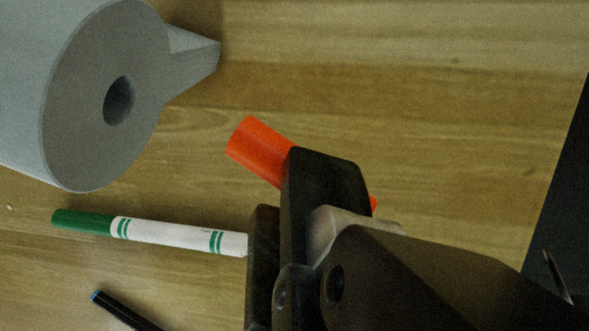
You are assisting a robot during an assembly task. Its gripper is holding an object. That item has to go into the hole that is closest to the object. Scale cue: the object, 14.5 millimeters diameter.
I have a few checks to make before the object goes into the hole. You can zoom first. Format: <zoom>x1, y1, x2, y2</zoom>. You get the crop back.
<zoom>50, 0, 350, 300</zoom>
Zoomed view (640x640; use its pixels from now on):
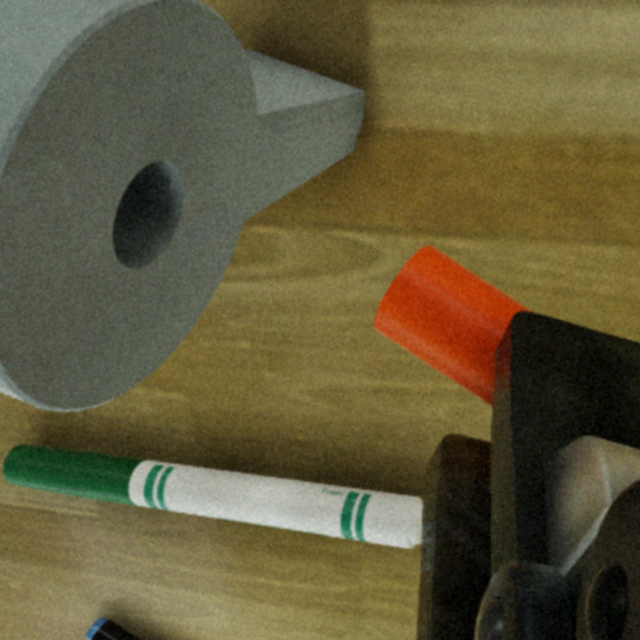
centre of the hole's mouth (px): (150, 215)
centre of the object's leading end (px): (402, 286)
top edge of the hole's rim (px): (170, 162)
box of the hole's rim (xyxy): [112, 160, 184, 268]
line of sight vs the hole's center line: 60°
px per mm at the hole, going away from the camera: 3.7
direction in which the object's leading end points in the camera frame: [-0.83, -0.55, 0.05]
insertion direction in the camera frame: [-0.93, -0.35, 0.06]
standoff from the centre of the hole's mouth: 40.2 mm
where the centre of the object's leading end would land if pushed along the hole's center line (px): (149, 191)
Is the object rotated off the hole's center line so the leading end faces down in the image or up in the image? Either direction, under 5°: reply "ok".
up
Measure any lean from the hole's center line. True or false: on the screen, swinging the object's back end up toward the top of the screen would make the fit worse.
False
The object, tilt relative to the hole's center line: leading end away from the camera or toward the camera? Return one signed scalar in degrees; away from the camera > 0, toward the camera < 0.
0
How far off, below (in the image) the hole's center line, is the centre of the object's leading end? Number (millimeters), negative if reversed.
-3.3
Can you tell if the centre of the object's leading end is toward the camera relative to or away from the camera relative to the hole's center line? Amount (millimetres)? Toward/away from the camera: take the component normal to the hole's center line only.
toward, 2.5 mm
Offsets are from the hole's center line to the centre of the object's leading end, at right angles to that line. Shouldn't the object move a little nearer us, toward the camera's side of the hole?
No
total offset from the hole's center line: 4.1 mm
